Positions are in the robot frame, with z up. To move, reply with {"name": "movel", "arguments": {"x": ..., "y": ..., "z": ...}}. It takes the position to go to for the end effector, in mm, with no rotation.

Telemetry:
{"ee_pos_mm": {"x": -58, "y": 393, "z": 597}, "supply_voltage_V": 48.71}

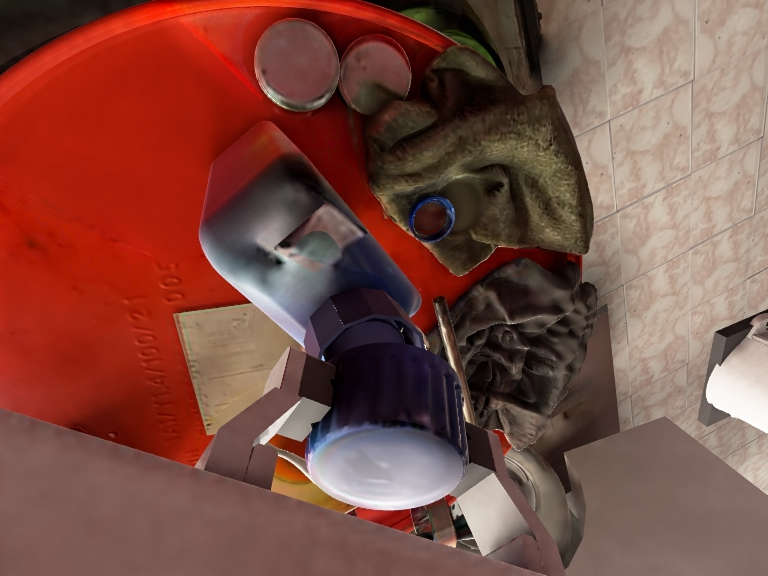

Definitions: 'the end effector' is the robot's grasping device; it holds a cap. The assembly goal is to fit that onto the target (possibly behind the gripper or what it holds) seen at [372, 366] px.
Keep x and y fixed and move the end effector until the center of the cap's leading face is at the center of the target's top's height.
{"name": "movel", "arguments": {"x": -58, "y": 393, "z": 580}}
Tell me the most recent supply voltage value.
48.71 V
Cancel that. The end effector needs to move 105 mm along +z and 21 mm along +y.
{"name": "movel", "arguments": {"x": -58, "y": 414, "z": 702}}
